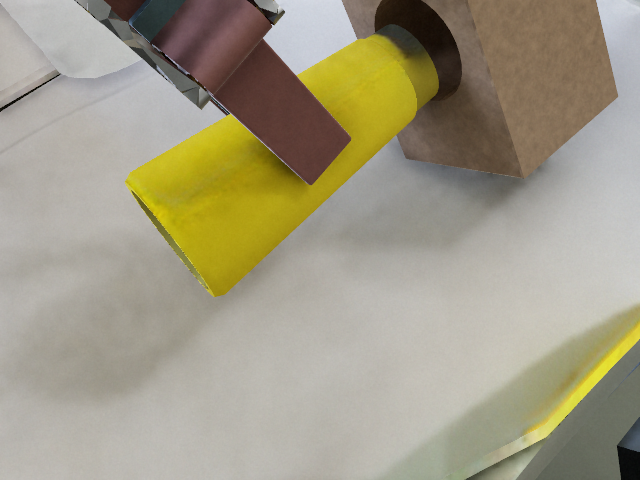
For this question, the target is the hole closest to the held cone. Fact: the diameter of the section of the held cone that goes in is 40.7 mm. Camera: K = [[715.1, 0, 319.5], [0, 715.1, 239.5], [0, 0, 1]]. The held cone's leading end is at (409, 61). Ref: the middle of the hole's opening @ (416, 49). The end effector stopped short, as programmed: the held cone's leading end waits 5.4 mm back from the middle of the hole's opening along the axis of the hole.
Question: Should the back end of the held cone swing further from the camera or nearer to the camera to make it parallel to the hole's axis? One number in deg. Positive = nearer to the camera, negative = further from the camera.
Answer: 9
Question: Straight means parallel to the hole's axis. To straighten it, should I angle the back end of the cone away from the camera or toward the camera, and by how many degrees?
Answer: Toward the camera, 9 degrees
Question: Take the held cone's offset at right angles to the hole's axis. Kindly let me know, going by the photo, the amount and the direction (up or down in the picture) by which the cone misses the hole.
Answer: Down, 2 mm
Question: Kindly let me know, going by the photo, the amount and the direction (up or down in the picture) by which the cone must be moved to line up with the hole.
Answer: Up, 2 mm
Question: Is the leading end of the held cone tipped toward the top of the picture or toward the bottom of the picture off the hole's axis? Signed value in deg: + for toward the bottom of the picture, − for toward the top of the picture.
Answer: -1
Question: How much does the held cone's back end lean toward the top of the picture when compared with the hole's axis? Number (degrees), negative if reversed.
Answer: -1
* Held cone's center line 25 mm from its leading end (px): (359, 99)
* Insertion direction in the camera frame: [0.73, -0.58, 0.36]
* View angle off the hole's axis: 54 degrees
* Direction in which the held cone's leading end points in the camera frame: [0.77, -0.61, 0.21]
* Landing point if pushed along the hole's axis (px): (418, 55)
